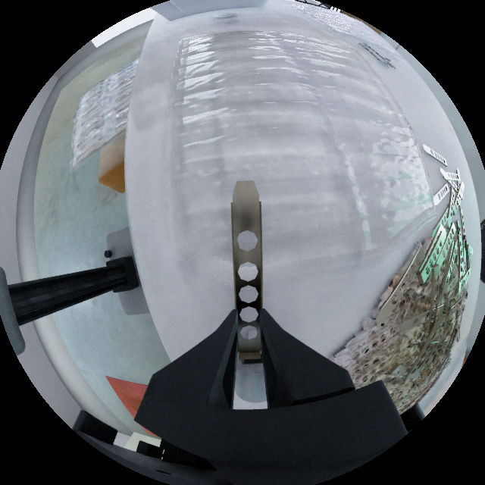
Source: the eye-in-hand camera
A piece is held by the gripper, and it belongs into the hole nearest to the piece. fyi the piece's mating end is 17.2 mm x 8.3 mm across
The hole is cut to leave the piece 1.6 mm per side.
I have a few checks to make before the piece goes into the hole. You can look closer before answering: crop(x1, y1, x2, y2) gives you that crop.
crop(190, 260, 310, 380)
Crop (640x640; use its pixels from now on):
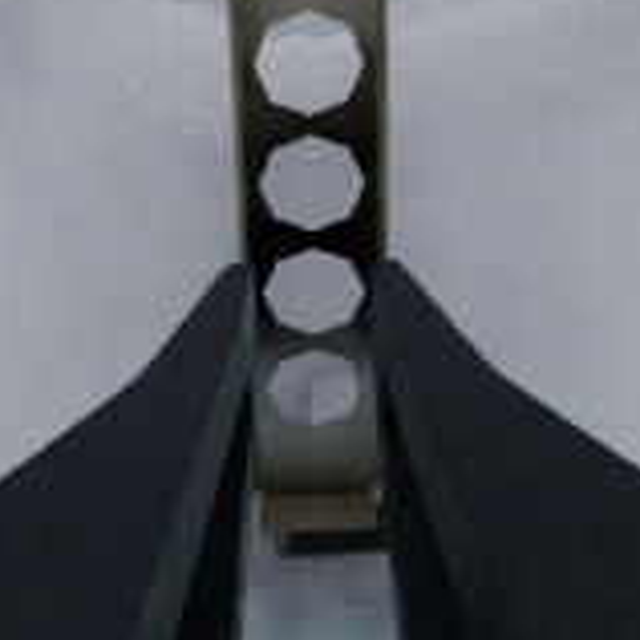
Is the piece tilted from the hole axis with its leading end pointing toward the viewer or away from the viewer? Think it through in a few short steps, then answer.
If it were straight, the piece would be seen about 52° from end-on
It's seen about 45° from end-on
Its back end leans 52 - 45 = 7° toward the viewer, so its leading end points away from the viewer
Answer: Away
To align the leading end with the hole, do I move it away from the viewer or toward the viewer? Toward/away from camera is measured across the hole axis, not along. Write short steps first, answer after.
Leading end at [318, 510], hole at [353, 527]
Gap along the axis ≈ 5.7 mm
Pushed straight in, it lands at [319, 540]
Its miss has a component of 12.9 px toward the viewer
Scale that way ≈ 4.17 px/mm
Offset = 12.9 / 4.17 = 3.1 mm
Answer: Away
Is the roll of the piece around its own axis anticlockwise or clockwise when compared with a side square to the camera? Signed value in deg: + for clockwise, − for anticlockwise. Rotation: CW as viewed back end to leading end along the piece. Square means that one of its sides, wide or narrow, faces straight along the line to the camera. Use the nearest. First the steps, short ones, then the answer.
Across its leading end, its midline runs from [255, 511] to [381, 508]
Square to the camera, that would run from [255, 511] to [381, 508]
So it's rolled about 0°
Answer: 0
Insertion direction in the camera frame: [0.04, 1.00, 0.01]
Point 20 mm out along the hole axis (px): [352, 414]
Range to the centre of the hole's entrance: 14.2 cm
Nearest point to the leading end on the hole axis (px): [353, 497]
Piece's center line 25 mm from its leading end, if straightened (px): [313, 359]
